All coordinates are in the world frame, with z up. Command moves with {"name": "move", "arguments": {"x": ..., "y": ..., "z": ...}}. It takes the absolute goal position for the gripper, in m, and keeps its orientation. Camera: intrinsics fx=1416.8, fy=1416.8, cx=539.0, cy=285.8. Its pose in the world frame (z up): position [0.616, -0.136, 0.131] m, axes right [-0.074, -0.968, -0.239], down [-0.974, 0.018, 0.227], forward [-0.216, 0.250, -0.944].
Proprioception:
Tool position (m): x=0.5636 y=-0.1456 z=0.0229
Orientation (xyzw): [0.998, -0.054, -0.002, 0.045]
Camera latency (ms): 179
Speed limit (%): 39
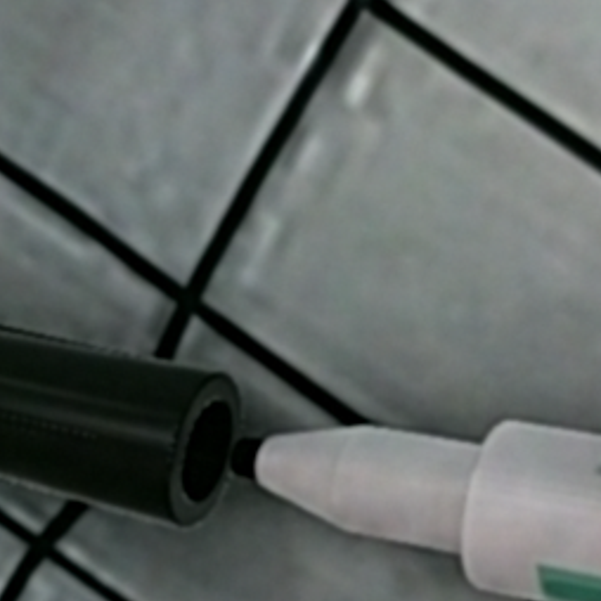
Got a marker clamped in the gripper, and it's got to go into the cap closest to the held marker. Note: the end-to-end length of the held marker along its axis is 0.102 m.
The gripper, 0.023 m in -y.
{"name": "move", "arguments": {"x": 0.5636, "y": -0.1686, "z": 0.0229}}

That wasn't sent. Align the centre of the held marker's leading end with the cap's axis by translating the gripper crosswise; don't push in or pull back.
{"name": "move", "arguments": {"x": 0.5633, "y": -0.1455, "z": 0.0229}}
